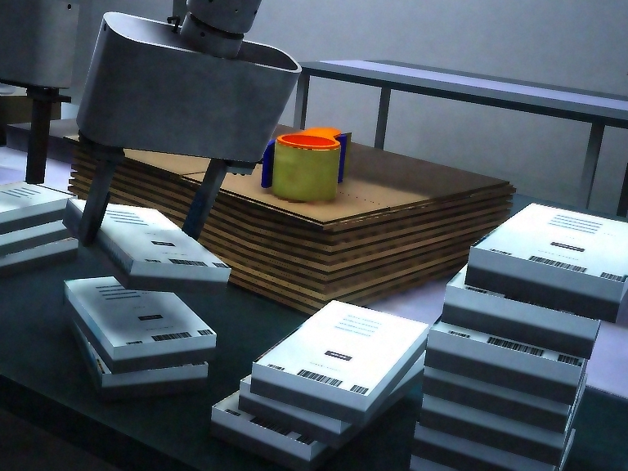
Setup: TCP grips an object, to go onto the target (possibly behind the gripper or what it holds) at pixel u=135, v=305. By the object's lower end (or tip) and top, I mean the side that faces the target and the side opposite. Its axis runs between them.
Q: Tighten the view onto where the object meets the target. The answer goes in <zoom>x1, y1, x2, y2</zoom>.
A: <zoom>0, 130, 280, 410</zoom>
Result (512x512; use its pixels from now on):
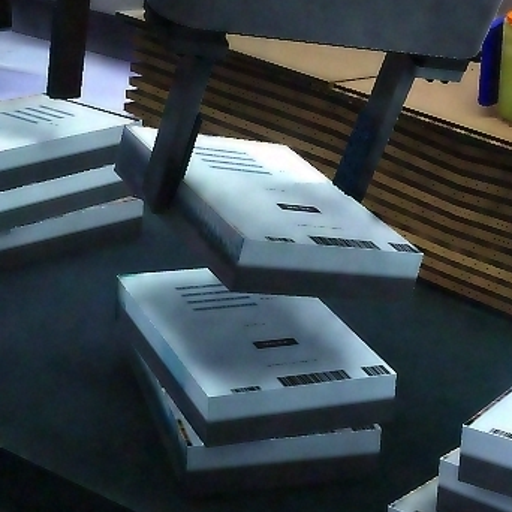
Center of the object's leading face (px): (255, 234)
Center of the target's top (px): (248, 321)
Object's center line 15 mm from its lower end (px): (262, 204)
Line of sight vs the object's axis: 73°
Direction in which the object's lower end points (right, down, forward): [-0.28, 0.93, 0.22]
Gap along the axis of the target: 45.7 mm
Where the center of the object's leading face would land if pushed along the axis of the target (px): (250, 324)
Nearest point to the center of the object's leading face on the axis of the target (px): (253, 231)

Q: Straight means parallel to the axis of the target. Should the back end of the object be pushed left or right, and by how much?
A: Left, 11°

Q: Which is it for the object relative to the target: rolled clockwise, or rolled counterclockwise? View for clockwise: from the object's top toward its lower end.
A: Counterclockwise

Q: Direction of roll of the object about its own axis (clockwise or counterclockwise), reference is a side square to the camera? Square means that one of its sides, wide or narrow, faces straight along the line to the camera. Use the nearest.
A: Counterclockwise

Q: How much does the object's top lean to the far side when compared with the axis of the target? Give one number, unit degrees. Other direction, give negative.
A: 1

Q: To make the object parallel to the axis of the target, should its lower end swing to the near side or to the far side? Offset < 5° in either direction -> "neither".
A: neither
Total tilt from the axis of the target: 11°
